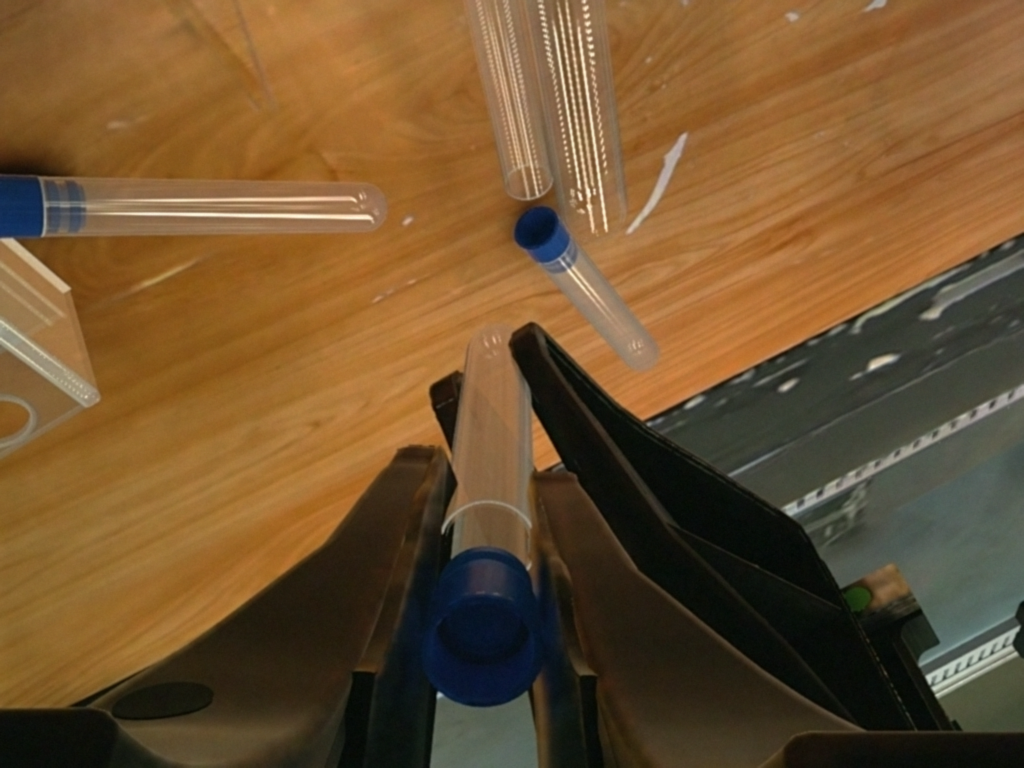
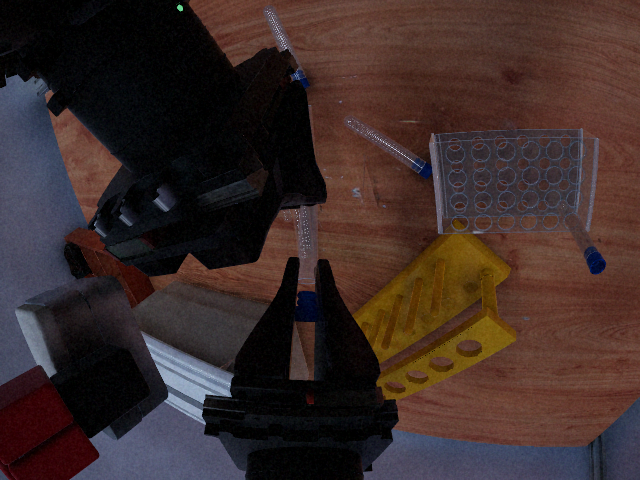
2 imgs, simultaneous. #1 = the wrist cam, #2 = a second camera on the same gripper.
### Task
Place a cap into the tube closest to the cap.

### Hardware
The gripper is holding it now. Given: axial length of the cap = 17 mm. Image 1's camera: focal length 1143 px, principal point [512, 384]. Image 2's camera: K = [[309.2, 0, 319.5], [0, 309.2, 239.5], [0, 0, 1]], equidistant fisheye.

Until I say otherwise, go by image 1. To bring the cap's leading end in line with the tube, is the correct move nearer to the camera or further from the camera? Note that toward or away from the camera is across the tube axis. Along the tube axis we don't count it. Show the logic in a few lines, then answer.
Image 1: leading end at [485, 584], tube at [487, 544]
Image 2: leading end at [307, 292], tube at [307, 281]
Let g be the gap along the axis, d the offset away from image 1's camera, and s the offset to the right in image 1
s ≈ 0.0 mm
In image 1 it looks 4.6 mm out along the axis: 0.48 g + 0.88 d = 4.6
In image 2 it looks 6.0 mm out along the axis: 0.96 g - 0.26 d - 0.02 s = 6.0
Solving: g = 6.7 mm, d = 1.6 mm
=> nearer
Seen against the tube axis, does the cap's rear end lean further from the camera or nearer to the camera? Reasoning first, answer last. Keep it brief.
If it were straight, the cap would be seen about 30° from end-on
It's seen about 24° from end-on
Its rear end leans 30 - 24 = 6° nearer to the camera, so its leading end points further from the camera
=> nearer
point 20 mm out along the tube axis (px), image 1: [483, 635]
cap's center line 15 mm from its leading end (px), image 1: [482, 644]
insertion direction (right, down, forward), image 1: [0.01, -0.35, 0.94]
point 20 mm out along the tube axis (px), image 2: [306, 315]
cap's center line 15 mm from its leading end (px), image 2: [306, 318]
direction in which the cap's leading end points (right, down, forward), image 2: [0.02, -0.96, 0.29]
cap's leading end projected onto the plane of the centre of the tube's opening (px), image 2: [307, 280]
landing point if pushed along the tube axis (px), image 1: [487, 556]
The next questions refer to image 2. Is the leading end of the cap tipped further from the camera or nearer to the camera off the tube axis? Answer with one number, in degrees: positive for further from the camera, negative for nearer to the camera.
-6
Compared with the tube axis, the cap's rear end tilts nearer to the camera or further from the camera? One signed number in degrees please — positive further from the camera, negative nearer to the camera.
6
